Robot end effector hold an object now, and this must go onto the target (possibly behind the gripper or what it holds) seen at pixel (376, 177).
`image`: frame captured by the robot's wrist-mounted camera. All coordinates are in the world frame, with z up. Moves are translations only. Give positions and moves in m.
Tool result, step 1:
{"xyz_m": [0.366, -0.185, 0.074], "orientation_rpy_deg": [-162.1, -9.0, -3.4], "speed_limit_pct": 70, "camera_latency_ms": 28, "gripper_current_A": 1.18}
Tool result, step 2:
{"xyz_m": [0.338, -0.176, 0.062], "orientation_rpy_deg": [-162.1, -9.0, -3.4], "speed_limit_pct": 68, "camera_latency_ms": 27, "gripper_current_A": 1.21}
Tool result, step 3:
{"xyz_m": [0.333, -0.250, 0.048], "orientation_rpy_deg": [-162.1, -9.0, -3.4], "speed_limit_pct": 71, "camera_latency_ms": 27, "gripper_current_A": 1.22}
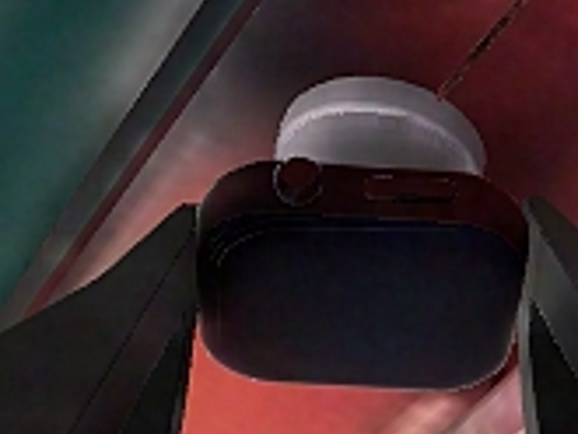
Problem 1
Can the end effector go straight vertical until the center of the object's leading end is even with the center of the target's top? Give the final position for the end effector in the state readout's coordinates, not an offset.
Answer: [0.333, -0.250, 0.039]
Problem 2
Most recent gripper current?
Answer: 1.22 A
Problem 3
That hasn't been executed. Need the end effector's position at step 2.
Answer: [0.338, -0.176, 0.062]
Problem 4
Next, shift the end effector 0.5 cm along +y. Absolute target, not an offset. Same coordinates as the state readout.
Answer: [0.333, -0.245, 0.048]
